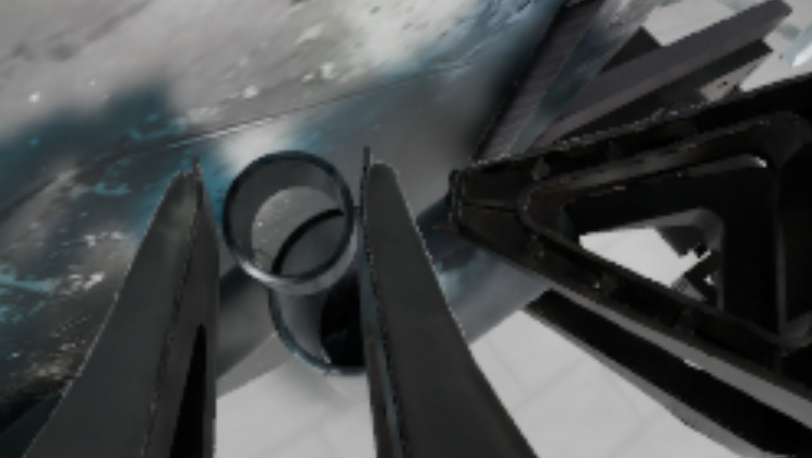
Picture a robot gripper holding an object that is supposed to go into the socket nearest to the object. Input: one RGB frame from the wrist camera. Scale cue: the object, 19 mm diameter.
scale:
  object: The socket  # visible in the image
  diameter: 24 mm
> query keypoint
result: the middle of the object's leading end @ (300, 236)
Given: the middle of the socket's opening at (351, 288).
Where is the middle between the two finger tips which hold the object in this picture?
(283, 190)
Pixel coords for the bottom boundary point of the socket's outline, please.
(352, 367)
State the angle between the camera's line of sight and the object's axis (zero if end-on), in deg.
8°
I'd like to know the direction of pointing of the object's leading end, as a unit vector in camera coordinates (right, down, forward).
[0.06, 0.33, 0.94]
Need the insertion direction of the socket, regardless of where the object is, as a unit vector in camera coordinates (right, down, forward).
[0.13, 0.45, 0.88]
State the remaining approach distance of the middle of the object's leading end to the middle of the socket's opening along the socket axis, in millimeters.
Unclear when looking along the axis: probably 0 to 7 mm. A look from the side would settle it.
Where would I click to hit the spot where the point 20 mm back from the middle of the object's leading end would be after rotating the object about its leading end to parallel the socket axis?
(280, 201)
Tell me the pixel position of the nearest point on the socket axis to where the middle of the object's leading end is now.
(350, 286)
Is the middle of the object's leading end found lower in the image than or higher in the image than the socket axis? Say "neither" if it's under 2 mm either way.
Higher
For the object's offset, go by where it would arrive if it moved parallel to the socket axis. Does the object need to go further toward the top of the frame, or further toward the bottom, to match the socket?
Further toward the bottom
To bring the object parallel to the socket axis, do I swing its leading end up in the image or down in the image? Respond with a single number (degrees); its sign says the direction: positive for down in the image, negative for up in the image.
7
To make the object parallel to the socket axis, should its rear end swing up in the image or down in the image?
Up
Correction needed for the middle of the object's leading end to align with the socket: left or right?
Right
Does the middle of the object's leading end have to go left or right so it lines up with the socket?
Right
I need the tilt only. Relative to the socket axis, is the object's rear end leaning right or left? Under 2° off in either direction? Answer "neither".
Right
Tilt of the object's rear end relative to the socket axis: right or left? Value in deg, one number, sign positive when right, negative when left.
4
